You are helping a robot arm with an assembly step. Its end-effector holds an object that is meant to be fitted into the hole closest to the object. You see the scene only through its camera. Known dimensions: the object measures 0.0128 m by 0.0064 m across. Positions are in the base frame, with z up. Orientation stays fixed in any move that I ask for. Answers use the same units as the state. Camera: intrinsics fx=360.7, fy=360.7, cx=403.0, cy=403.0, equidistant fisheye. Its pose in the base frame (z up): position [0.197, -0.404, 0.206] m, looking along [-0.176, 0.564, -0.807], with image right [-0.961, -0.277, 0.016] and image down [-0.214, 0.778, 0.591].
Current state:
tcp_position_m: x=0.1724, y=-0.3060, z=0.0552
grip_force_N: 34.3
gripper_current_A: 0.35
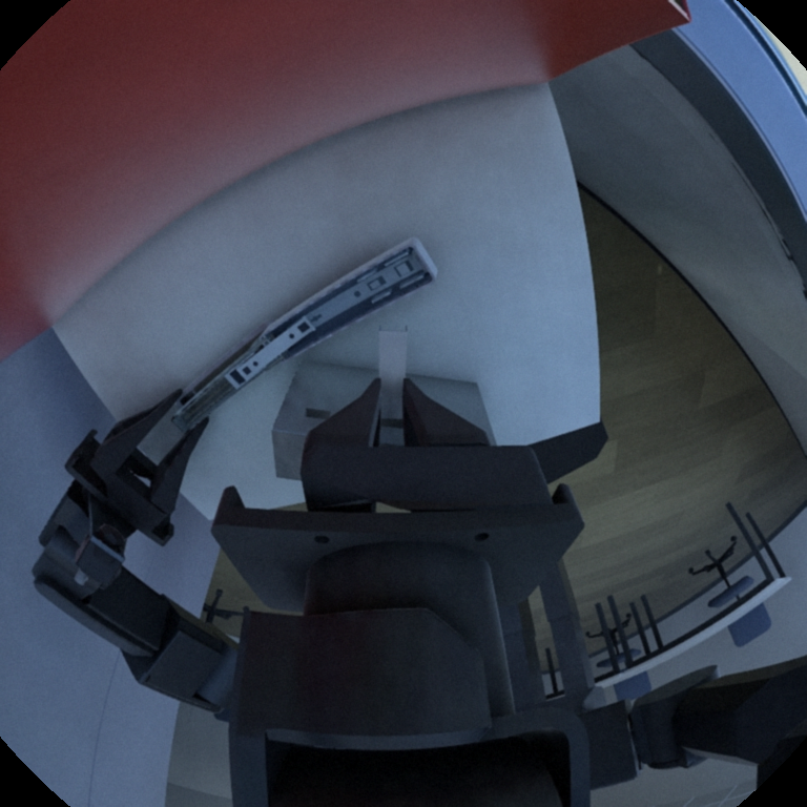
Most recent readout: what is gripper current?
0.35 A
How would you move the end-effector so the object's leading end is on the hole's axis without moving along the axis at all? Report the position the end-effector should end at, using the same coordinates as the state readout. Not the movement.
x=0.1723, y=-0.3060, z=0.0570
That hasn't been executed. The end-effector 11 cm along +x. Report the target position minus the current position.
x=0.1100, y=0.0000, z=0.0000
